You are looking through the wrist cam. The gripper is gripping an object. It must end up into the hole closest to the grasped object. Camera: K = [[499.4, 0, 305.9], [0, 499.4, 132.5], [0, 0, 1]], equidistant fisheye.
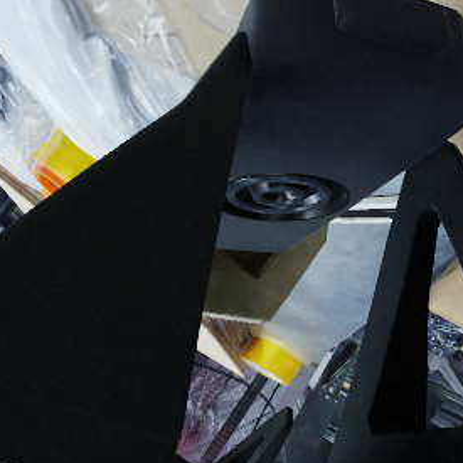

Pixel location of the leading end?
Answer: (228, 224)

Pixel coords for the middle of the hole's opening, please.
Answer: (228, 222)

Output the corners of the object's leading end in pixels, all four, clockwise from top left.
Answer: (182, 194), (275, 205), (275, 253), (178, 245)

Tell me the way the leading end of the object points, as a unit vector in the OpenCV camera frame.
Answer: [-0.36, 0.41, 0.84]

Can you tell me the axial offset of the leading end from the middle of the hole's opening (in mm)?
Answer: 7.1 mm

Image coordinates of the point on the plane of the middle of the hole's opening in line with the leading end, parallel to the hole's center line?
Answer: (224, 228)

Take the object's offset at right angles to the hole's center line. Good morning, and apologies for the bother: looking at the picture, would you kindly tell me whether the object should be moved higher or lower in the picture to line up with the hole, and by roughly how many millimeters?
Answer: Higher, by 2.7 mm

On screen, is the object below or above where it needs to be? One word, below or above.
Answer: below

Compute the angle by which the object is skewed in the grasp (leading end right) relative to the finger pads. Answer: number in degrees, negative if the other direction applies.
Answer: 7

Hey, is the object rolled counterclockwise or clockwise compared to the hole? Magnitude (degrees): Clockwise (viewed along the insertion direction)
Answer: Counterclockwise, 35°

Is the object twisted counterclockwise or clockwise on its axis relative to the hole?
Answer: Counterclockwise

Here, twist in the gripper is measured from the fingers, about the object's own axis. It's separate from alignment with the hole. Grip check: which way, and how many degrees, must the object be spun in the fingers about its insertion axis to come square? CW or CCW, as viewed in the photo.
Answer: CW 14°

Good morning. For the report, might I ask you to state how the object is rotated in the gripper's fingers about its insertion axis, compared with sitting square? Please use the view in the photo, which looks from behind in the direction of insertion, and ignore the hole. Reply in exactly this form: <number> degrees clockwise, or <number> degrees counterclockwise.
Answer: 14 degrees counterclockwise

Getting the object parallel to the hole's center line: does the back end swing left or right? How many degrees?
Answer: 0°

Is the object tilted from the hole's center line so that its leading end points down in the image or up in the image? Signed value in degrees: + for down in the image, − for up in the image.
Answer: 1
